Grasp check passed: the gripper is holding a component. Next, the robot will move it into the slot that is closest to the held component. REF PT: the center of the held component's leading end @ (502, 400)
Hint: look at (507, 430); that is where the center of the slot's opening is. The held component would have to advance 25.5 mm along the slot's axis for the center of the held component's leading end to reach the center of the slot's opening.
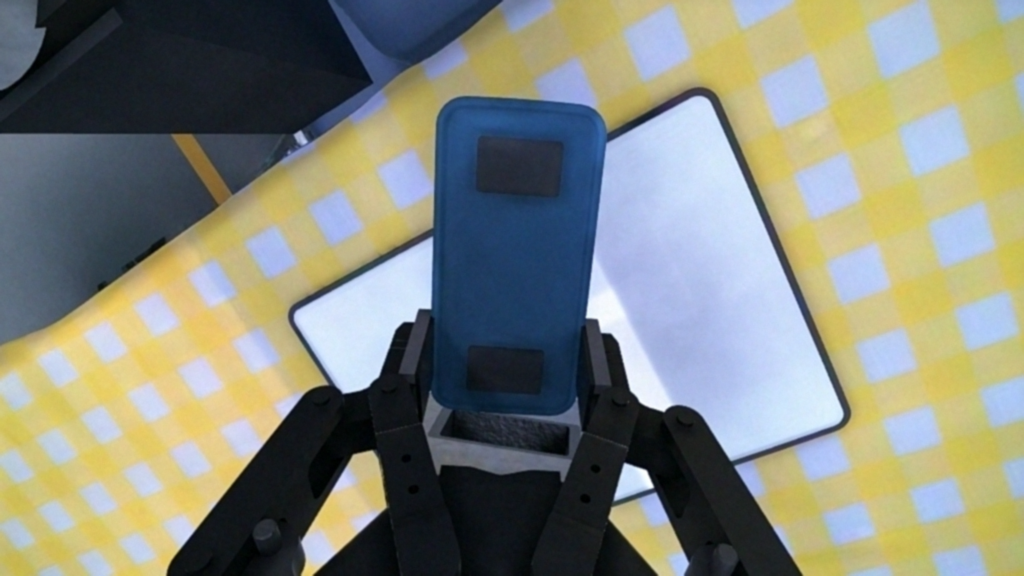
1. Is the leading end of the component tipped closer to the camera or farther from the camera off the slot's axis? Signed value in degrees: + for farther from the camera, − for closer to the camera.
-1
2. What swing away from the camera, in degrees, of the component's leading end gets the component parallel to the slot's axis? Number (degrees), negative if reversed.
1
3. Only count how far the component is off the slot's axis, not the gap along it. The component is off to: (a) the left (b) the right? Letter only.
a
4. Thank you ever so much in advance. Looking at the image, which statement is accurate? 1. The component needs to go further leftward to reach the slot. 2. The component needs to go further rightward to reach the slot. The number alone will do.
2
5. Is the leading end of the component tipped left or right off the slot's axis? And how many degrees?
1° right
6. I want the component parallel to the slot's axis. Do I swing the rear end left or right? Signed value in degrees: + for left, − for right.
-1
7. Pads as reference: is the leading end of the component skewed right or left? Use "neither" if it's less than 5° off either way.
neither
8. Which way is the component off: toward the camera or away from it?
Toward the camera, 18.0 mm.
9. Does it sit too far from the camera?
No.
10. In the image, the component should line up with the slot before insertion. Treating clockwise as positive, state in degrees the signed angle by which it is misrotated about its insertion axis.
-8°
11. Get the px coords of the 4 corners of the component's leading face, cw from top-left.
(449, 384), (556, 391), (560, 419), (442, 411)
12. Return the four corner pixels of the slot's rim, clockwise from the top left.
(452, 408), (570, 426), (568, 456), (438, 435)
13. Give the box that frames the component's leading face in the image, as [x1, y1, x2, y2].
[442, 384, 560, 419]
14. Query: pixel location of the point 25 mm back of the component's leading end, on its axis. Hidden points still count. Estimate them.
(506, 342)
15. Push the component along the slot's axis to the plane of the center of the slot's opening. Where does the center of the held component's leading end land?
(497, 454)
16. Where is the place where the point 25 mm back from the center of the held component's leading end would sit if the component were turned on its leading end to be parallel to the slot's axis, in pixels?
(507, 343)
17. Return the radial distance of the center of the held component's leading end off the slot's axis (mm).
18.3
